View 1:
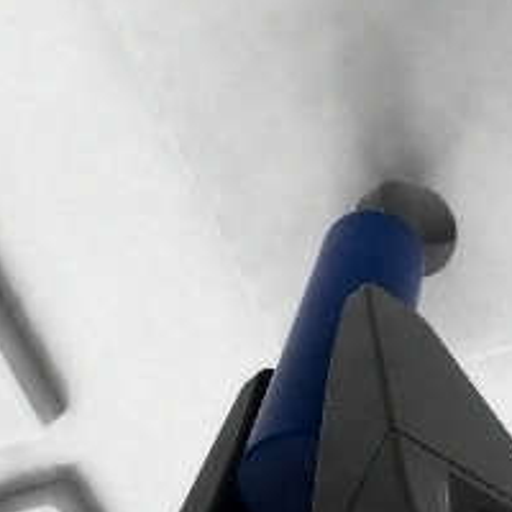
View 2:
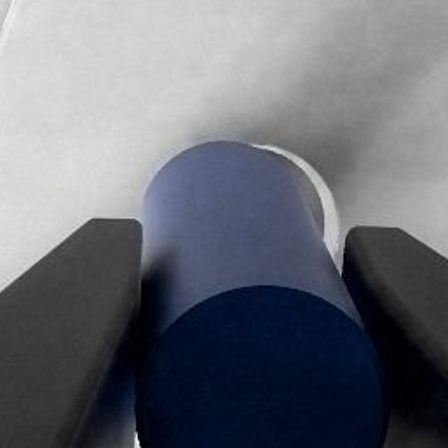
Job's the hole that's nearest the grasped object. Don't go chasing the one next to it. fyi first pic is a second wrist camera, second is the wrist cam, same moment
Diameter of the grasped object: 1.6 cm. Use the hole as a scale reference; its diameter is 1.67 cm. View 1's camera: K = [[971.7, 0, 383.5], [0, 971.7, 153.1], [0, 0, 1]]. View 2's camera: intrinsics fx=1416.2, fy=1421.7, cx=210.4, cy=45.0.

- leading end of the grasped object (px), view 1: [373, 254]
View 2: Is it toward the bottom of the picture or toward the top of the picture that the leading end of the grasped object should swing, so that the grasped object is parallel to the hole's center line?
down
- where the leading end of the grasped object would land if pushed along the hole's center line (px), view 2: [221, 219]
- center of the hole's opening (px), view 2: [254, 228]
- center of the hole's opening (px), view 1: [404, 229]
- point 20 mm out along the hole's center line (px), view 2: [265, 237]
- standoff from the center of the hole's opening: 6 mm
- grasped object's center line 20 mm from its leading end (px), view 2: [235, 280]
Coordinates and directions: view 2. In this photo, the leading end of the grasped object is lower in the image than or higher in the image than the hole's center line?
higher
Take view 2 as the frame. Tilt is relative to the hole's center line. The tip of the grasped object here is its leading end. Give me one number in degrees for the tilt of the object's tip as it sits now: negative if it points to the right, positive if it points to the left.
+2°
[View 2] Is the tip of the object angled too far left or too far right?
Too far left
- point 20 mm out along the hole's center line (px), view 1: [363, 284]
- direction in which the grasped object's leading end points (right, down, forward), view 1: [0.14, -0.43, 0.89]
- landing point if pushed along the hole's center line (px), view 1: [386, 238]
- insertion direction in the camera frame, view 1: [0.30, -0.31, 0.90]
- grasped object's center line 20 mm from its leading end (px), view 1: [352, 332]
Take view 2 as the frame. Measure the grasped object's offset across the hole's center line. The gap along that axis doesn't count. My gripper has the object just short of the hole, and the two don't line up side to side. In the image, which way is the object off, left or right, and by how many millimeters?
Left, 3 mm
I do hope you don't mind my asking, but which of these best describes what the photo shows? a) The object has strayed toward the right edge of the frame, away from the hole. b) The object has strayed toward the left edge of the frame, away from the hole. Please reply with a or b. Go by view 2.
b
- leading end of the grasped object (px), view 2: [222, 221]
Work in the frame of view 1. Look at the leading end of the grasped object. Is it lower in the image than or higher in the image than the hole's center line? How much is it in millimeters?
2 mm lower
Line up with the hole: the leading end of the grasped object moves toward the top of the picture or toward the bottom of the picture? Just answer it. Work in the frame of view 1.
up
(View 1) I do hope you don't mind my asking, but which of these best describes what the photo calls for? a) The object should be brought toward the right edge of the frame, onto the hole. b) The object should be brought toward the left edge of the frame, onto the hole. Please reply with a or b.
a
